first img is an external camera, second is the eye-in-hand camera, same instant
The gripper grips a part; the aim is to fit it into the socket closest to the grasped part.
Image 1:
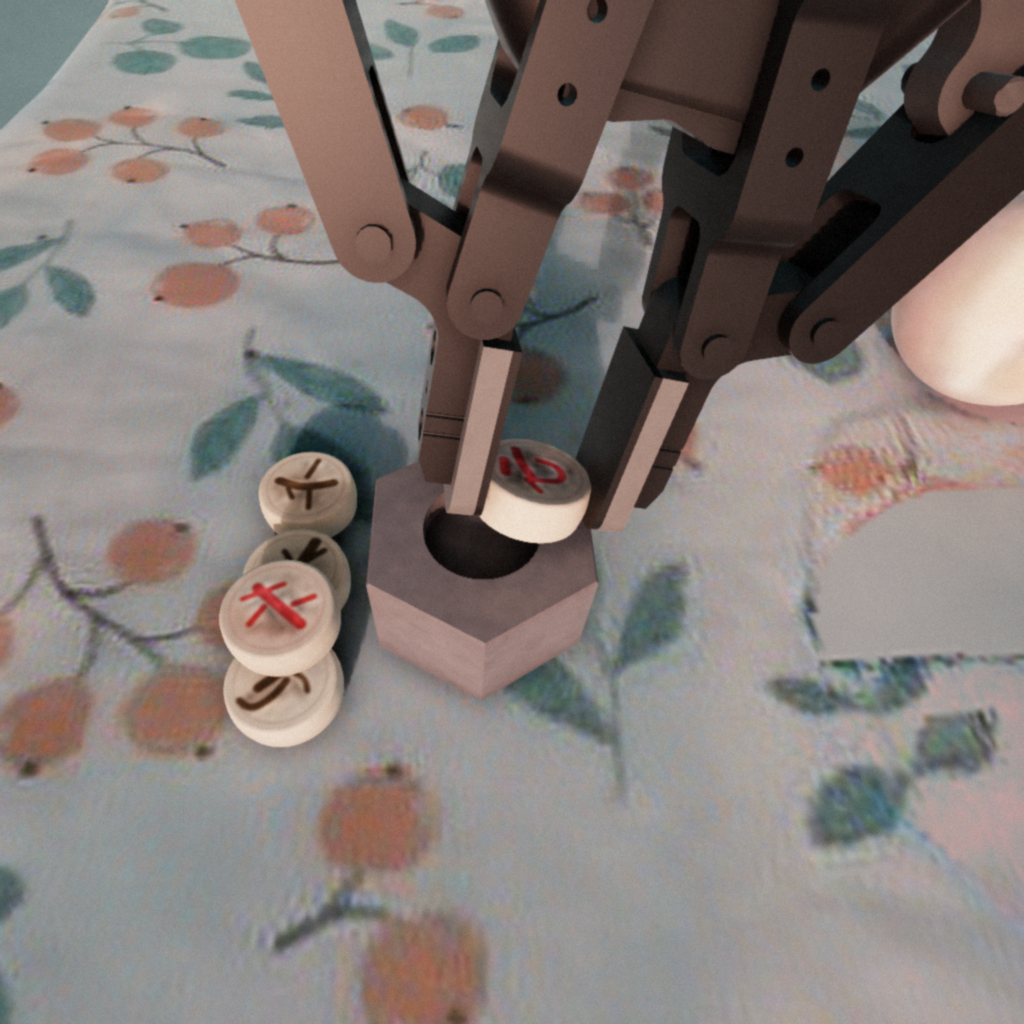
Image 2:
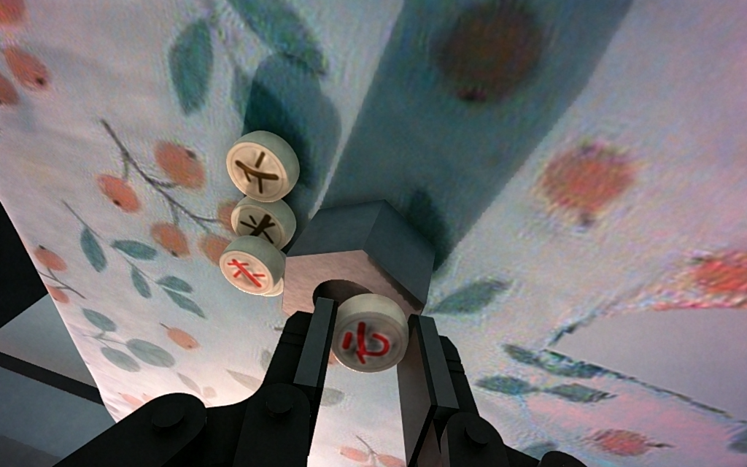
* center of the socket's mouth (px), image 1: (482, 527)
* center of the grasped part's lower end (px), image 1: (524, 507)
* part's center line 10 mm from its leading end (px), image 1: (536, 470)
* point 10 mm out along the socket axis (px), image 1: (483, 500)
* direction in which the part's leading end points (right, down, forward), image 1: [-0.24, 0.77, 0.60]
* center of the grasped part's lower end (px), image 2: (369, 323)
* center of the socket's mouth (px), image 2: (347, 307)
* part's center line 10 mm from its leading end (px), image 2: (369, 344)
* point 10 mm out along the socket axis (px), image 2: (338, 329)
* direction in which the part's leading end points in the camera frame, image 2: [0.00, -0.40, 0.92]
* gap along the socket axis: 5.0 mm
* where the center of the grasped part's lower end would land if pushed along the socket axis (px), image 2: (373, 312)
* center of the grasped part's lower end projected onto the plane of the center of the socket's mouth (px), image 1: (522, 520)

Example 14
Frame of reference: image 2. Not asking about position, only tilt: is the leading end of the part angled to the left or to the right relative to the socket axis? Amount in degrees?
10 deg left

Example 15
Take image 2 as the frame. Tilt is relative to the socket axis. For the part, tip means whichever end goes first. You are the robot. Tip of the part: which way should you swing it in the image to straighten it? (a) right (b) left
a

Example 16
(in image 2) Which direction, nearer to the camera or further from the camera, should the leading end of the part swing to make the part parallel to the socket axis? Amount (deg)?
16 deg nearer

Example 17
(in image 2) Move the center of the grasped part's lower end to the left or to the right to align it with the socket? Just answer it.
left

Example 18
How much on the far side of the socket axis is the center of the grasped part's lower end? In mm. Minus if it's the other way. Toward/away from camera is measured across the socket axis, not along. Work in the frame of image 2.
-2.4

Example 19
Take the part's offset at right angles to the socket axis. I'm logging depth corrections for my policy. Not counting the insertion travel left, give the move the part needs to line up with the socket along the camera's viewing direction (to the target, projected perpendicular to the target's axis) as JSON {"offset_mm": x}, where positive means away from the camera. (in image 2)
{"offset_mm": 2.4}

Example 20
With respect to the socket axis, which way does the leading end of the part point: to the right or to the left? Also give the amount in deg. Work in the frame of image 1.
9 deg left
